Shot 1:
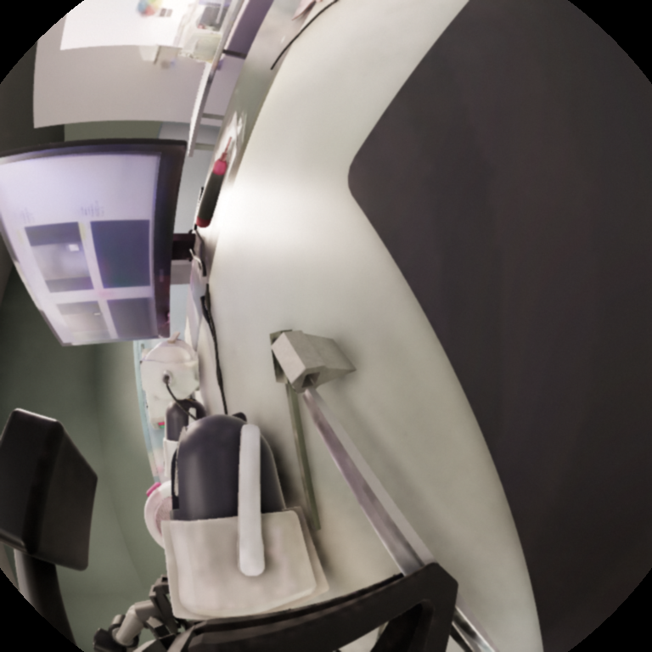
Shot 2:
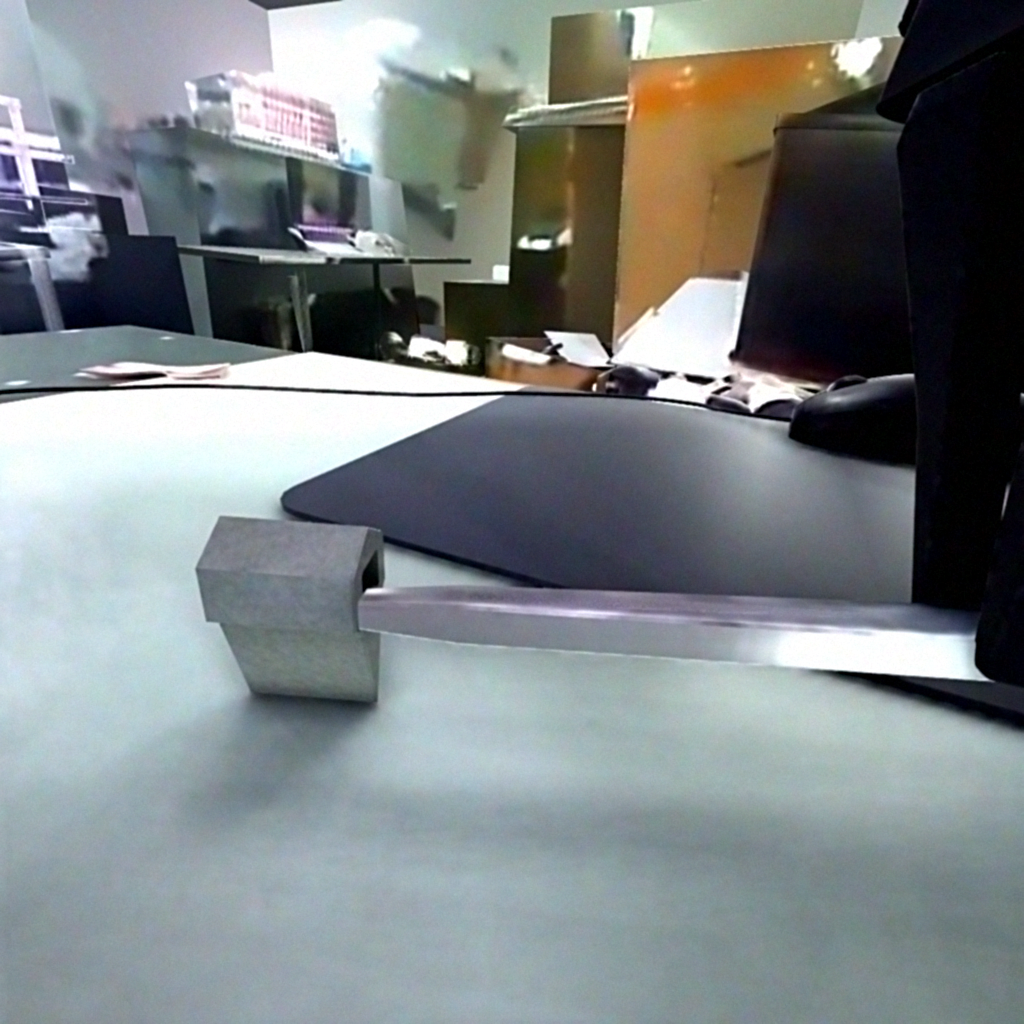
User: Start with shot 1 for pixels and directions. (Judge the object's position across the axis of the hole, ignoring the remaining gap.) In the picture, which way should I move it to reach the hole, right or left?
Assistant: right
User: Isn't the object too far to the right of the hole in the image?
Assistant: No
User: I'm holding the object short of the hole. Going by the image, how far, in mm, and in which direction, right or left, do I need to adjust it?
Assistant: 4 mm, right
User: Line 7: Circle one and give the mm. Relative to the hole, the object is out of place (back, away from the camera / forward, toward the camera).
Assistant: Back, away from the camera, 7 mm
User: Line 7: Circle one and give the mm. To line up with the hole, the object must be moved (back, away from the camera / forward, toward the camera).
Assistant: Forward, toward the camera, 7 mm
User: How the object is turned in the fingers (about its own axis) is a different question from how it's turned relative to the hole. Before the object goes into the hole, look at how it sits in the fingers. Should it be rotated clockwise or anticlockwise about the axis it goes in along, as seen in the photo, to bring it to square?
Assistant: It should be rotated anticlockwise.
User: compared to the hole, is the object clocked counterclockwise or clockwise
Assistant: clockwise
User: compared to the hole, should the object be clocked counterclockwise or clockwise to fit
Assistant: counterclockwise
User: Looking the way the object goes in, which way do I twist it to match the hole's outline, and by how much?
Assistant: Counterclockwise, 9°
